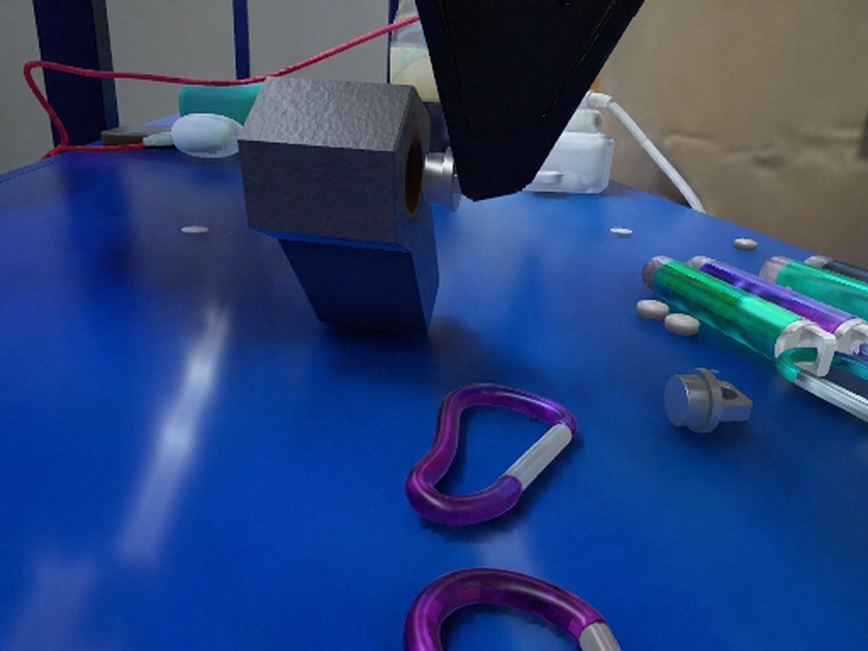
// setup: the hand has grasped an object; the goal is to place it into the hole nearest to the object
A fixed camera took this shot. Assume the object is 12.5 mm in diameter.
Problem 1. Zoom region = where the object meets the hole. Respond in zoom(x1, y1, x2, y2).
zoom(310, 120, 480, 290)
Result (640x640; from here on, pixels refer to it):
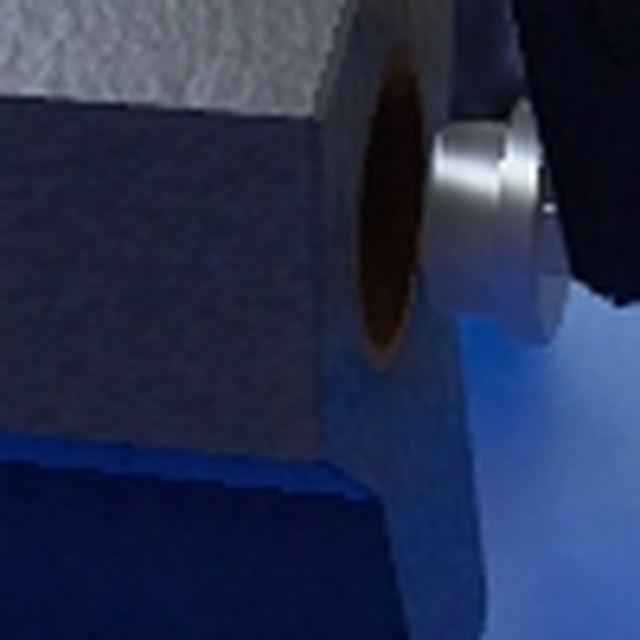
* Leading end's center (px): (441, 218)
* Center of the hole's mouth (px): (392, 208)
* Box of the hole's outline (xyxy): [359, 61, 423, 349]
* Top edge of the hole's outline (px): (403, 61)
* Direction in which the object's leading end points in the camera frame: [-0.98, -0.09, 0.18]
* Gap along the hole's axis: 3 mm
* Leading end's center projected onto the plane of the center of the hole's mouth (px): (385, 214)
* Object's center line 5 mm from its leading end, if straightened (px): (534, 226)
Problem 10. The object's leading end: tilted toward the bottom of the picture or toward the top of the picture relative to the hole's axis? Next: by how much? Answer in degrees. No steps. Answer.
Down, 2°
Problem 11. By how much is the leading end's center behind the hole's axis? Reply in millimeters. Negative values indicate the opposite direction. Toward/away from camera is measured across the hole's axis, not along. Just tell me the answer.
-2
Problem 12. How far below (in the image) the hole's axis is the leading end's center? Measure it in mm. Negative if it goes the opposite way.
0
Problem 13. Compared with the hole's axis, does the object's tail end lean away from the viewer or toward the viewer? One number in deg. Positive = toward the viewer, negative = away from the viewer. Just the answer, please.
+1
